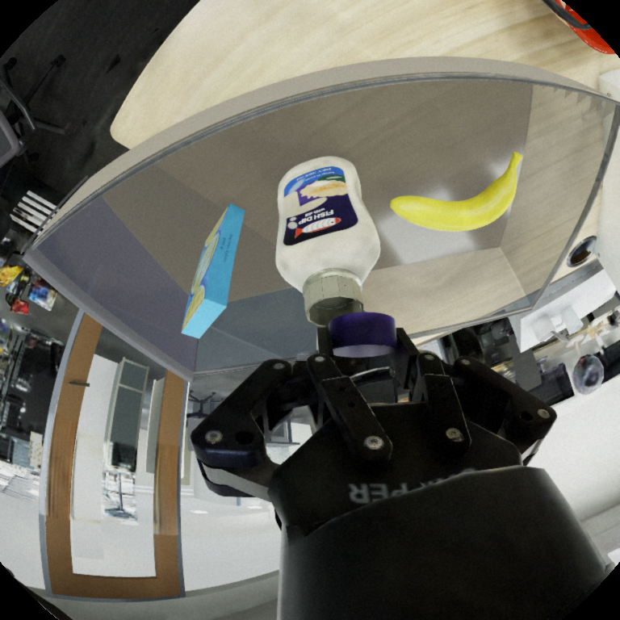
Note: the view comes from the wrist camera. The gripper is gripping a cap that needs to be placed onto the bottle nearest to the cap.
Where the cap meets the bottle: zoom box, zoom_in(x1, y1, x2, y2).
zoom_in(260, 250, 440, 430)
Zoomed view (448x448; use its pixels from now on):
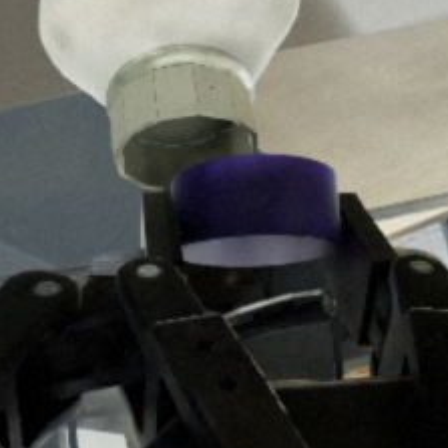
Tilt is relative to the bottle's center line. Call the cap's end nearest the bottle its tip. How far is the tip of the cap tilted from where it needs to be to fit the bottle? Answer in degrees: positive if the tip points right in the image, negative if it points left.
+6°
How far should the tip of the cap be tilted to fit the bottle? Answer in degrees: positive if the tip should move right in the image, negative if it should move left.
-6°
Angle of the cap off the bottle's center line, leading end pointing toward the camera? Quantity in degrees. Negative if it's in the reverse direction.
13
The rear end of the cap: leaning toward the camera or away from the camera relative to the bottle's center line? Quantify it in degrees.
Away, 13°
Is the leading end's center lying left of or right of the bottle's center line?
Right
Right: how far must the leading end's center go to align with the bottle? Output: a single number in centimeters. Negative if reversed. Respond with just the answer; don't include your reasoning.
-1.50
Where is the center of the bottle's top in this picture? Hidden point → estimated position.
[187, 155]
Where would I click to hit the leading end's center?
[252, 180]
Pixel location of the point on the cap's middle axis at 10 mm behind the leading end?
[254, 221]
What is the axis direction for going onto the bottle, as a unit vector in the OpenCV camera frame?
[-0.06, -0.83, 0.55]
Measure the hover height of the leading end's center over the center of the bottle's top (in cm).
0.87 cm
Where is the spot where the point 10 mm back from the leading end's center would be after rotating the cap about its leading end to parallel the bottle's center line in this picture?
[259, 217]
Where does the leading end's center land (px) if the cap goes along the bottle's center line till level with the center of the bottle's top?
[247, 150]
